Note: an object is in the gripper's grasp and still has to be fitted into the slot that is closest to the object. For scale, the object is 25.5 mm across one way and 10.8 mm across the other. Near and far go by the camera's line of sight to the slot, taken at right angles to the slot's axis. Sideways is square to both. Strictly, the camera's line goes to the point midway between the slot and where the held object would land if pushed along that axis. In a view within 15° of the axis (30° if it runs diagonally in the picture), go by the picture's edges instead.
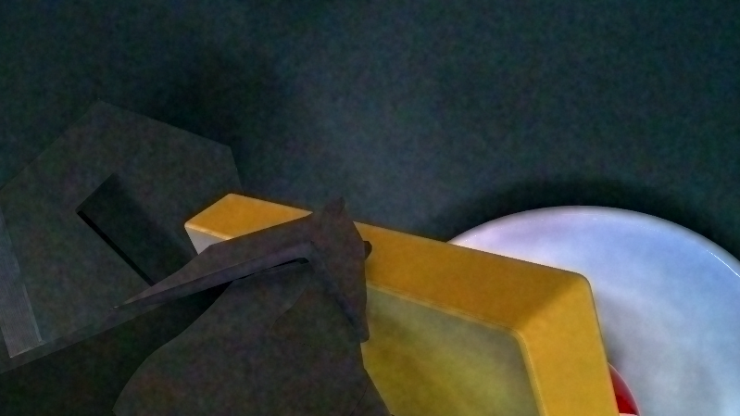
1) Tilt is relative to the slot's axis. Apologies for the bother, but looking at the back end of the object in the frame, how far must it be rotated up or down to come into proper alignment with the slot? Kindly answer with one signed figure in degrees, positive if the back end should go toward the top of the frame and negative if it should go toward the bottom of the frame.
+21°
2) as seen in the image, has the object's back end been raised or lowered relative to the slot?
it's been lowered.
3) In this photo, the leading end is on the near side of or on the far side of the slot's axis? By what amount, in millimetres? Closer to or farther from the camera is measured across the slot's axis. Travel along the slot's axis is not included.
Far side, 3 mm
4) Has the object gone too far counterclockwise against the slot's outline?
No
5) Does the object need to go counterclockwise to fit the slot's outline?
Yes
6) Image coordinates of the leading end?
[233, 265]
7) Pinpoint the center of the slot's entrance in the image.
[141, 237]
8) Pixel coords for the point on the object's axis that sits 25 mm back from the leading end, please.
[309, 294]
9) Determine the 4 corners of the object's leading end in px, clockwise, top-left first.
[180, 222], [228, 191], [281, 304], [238, 335]
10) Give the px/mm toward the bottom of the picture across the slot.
4.8
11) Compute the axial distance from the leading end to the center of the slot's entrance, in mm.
27 mm
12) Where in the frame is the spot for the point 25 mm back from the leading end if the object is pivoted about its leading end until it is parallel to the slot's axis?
[293, 239]
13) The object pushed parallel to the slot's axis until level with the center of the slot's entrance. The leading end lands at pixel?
[186, 286]
